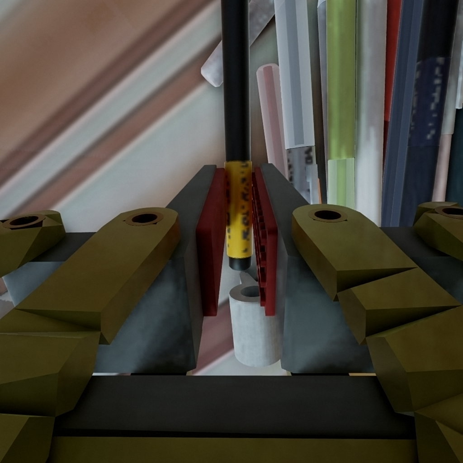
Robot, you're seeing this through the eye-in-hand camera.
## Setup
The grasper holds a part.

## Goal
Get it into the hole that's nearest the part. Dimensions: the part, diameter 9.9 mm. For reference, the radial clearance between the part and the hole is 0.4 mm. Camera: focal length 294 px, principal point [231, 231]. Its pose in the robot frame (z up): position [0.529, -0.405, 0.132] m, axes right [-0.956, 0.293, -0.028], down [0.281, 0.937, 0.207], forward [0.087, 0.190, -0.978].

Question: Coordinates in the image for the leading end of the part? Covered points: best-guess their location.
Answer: [240, 267]
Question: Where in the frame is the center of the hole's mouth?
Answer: [254, 291]
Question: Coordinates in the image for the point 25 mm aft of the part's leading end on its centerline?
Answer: [238, 204]
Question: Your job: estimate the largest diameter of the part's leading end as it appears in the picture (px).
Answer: 23
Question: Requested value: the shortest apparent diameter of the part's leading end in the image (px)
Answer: 8
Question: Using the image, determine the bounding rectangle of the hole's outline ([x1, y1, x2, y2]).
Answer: [240, 285, 267, 297]
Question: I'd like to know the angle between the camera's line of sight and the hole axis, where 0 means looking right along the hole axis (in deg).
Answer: 66
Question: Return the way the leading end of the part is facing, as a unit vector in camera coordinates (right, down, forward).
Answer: [0.03, 0.98, 0.21]
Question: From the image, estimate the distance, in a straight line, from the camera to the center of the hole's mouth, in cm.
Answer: 11.9 cm
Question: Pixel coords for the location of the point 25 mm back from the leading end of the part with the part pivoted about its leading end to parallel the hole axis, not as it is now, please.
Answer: [234, 204]
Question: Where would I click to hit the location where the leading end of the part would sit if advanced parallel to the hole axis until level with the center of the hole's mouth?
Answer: [242, 291]
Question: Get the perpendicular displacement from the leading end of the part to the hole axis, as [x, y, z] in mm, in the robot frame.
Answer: [-4.6, 1.0, 0.6]
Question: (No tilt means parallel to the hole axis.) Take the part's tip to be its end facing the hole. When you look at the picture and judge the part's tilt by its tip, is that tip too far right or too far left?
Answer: The tip is too far left.
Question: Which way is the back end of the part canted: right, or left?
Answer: It's canted right.
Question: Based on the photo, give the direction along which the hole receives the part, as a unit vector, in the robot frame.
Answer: [0.21, 0.98, 0.00]
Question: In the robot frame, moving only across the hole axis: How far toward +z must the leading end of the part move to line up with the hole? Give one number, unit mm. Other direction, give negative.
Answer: 1
